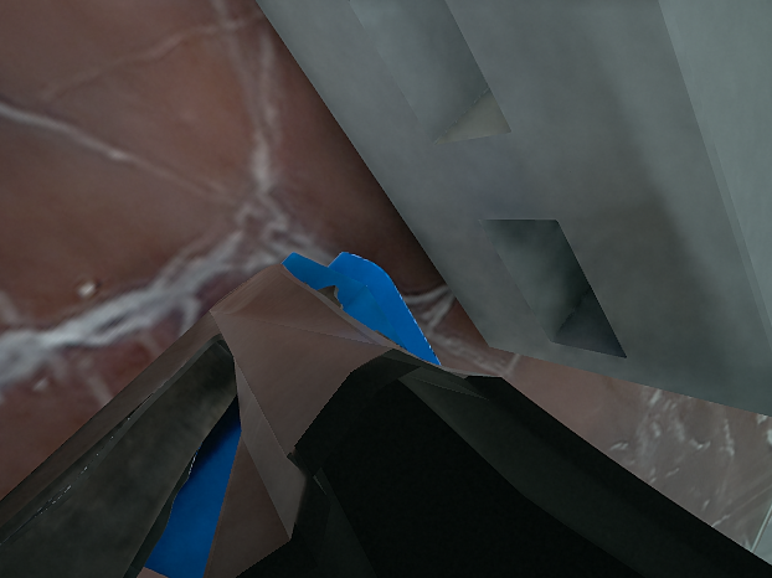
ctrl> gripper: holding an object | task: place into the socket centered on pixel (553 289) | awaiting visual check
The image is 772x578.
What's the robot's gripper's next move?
Swing the object's rear end 3 degrees closer to the camera, pivoting on its leading end. Turn it 15 degrees counterclockwise, as seen from its rear end. Shift the object 17.8 mm right and 13.2 mm farther from the camera. Then push it straight in.
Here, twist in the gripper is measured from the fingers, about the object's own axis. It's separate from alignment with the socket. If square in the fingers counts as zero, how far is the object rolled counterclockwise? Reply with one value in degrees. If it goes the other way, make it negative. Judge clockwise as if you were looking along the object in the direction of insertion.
-14
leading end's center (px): (395, 314)
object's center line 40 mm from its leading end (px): (201, 537)
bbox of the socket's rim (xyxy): [477, 219, 627, 358]
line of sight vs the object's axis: 73 degrees
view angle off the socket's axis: 59 degrees
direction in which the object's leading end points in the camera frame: [0.63, -0.71, 0.31]
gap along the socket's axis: 27.9 mm
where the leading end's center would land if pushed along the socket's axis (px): (498, 195)
